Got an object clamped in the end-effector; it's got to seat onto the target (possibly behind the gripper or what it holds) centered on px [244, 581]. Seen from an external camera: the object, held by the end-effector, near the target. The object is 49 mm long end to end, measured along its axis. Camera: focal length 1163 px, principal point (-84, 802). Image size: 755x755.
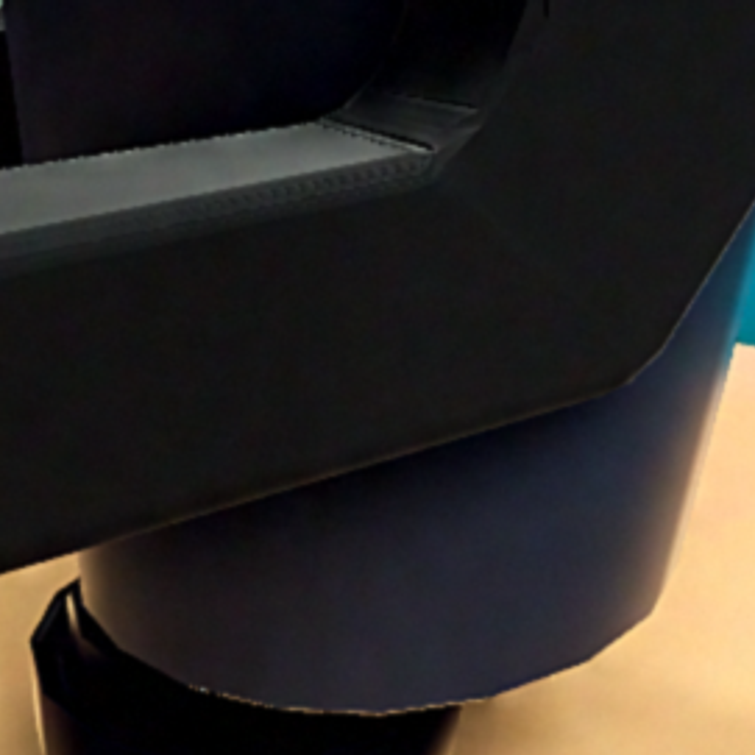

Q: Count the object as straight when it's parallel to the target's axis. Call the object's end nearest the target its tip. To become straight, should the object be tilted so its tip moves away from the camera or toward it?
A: It should be tilted so its tip moves toward the camera.

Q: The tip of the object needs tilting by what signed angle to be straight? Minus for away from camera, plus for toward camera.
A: +2°

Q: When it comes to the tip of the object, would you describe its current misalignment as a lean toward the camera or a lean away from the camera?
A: Away

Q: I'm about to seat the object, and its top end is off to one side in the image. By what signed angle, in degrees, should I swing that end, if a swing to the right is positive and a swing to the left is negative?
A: 4°

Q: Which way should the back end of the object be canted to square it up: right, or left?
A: It should be canted right.

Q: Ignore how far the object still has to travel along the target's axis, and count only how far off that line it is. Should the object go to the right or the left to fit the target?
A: It should go to the left.

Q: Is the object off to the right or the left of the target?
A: It's off to the right.

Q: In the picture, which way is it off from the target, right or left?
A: right
